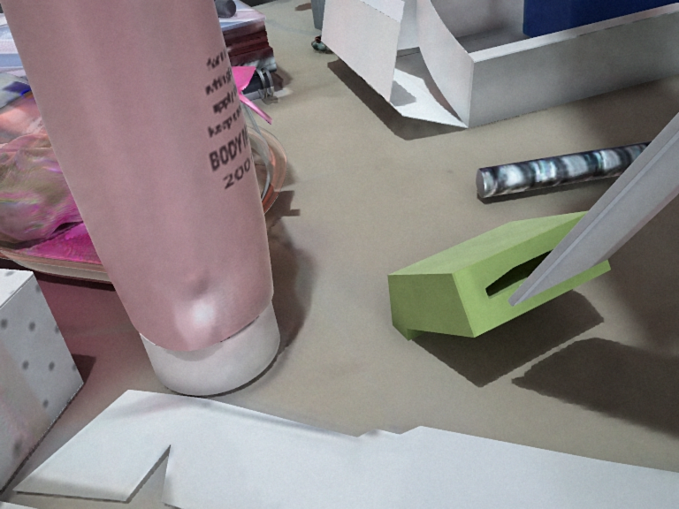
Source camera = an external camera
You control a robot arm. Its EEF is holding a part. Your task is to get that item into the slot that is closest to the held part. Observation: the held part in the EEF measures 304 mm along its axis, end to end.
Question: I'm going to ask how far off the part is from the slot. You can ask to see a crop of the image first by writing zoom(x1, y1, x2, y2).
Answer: zoom(289, 119, 679, 509)
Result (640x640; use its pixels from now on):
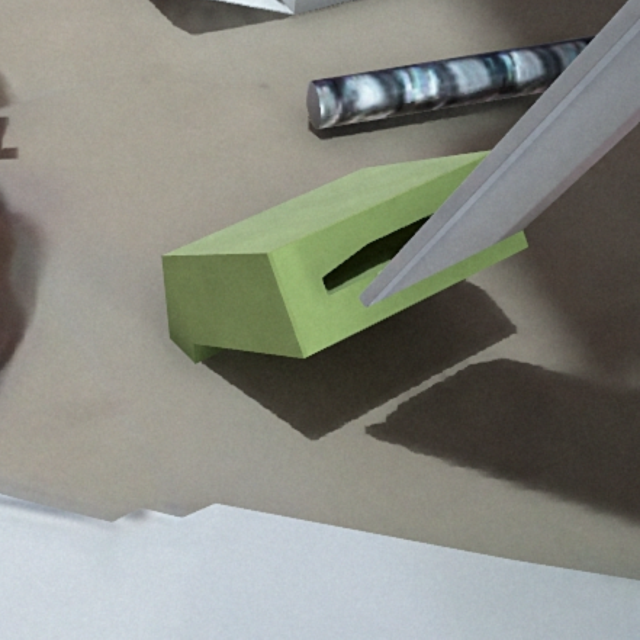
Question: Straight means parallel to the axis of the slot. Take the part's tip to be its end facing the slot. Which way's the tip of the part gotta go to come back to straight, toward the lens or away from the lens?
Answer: Toward
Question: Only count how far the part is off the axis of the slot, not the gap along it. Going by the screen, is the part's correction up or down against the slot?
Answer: The correction is up on the screen.
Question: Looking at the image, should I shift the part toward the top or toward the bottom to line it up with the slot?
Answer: Shift it toward the top of the image.
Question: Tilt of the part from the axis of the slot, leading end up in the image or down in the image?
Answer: down
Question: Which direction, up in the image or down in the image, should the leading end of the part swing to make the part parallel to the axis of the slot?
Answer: up
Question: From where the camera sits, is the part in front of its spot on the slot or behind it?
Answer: in front
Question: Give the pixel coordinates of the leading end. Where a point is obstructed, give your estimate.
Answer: (439, 259)
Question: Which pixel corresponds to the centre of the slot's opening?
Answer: (404, 242)
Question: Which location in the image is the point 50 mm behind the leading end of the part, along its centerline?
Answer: (634, 63)
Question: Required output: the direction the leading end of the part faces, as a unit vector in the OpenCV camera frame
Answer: [-0.17, 0.47, 0.87]
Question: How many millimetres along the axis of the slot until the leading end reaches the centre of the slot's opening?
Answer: 10 mm
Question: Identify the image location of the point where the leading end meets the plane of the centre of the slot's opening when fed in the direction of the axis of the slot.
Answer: (396, 260)
